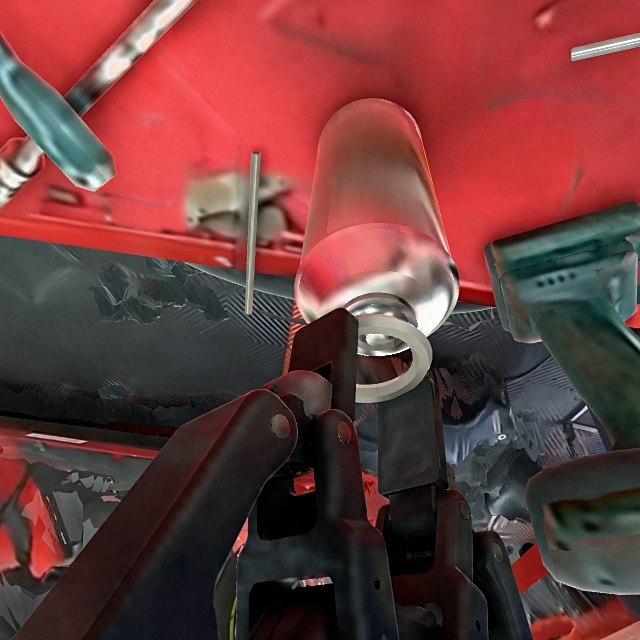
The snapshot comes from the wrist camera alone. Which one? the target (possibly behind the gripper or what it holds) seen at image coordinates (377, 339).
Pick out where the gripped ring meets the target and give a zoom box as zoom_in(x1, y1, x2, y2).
zoom_in(290, 260, 460, 430)
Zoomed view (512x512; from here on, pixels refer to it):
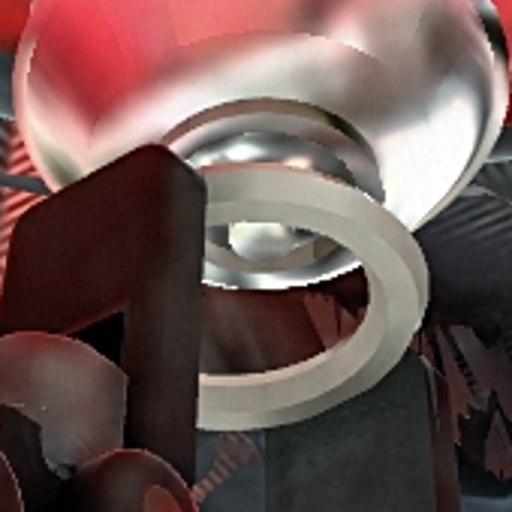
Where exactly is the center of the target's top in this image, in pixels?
(262, 238)
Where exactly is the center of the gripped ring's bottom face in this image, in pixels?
(237, 286)
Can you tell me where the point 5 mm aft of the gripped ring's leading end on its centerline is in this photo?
(240, 321)
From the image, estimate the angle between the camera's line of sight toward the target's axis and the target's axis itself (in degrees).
45 degrees
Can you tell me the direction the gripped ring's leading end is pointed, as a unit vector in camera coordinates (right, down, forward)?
[0.00, -0.69, 0.72]
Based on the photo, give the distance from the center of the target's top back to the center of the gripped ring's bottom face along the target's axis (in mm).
13.2 mm
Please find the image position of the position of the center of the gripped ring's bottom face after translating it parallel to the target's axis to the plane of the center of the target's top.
(235, 205)
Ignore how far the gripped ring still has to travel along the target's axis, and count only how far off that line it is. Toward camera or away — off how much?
5.6 mm toward the camera.
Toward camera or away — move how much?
5.6 mm away from the camera.
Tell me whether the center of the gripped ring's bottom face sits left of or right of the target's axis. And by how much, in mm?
left, 3.2 mm
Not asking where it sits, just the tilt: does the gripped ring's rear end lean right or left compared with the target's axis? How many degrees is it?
right, 3 degrees
